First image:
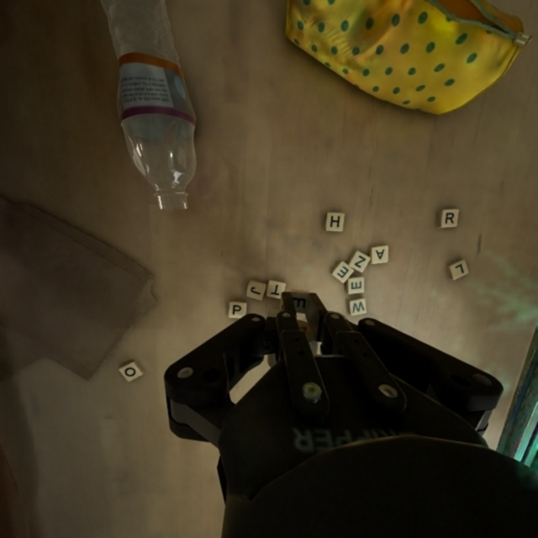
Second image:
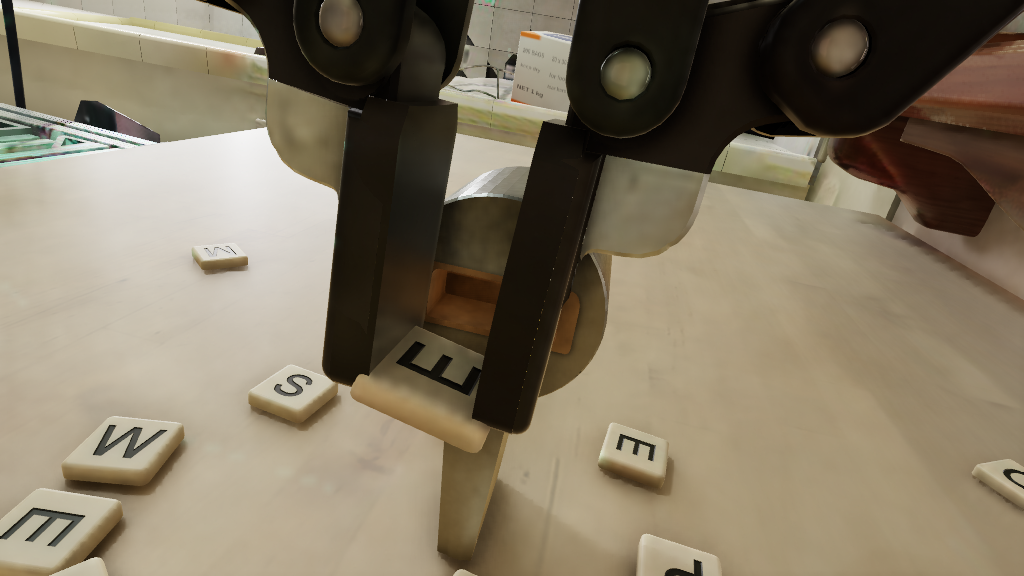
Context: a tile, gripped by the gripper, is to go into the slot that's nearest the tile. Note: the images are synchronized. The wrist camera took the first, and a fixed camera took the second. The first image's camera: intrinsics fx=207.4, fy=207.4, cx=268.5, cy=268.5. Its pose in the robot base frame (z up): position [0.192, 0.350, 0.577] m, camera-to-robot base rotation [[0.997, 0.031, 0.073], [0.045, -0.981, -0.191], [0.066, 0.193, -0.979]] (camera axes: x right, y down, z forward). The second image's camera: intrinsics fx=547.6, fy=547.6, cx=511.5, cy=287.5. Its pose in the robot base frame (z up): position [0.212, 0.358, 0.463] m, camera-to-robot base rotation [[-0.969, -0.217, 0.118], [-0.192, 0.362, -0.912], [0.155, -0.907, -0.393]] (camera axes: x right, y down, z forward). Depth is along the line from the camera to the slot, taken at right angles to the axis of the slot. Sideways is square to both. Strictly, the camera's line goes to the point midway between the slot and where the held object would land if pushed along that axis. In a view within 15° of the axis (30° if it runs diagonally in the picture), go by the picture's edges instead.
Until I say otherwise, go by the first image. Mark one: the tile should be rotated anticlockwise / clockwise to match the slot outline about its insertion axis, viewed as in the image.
anticlockwise

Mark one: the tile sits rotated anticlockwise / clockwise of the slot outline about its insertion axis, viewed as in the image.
clockwise

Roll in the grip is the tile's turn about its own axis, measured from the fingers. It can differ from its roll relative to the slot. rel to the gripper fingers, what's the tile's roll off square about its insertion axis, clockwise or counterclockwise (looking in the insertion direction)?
clockwise

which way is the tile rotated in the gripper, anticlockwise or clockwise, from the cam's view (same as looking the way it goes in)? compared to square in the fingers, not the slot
clockwise

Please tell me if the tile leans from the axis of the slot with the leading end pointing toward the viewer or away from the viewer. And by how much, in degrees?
Away, 4 degrees

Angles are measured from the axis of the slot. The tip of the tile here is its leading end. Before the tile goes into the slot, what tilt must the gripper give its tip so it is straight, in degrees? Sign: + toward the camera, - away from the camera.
+4°

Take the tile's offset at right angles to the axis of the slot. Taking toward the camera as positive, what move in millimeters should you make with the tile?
3.6 mm

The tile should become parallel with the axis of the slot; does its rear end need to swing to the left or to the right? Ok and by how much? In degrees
Left, 1 degree
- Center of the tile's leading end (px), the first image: (296,312)
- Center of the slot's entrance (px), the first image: (293,329)
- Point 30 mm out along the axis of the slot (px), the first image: (296,294)
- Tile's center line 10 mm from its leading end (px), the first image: (298,301)
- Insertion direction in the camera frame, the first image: [-0.04, 0.98, 0.19]
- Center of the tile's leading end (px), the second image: (456,354)
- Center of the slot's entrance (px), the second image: (492,306)
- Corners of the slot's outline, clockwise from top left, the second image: (431,266), (564,296), (554,345), (426,315)
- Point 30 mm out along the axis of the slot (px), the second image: (441,396)
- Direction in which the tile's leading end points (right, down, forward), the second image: [0.18, -0.29, 0.94]
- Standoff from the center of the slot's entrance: 13.8 mm
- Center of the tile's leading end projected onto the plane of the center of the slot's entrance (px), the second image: (478,318)
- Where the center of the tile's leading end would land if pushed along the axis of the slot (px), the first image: (295,327)

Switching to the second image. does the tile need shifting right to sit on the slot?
yes
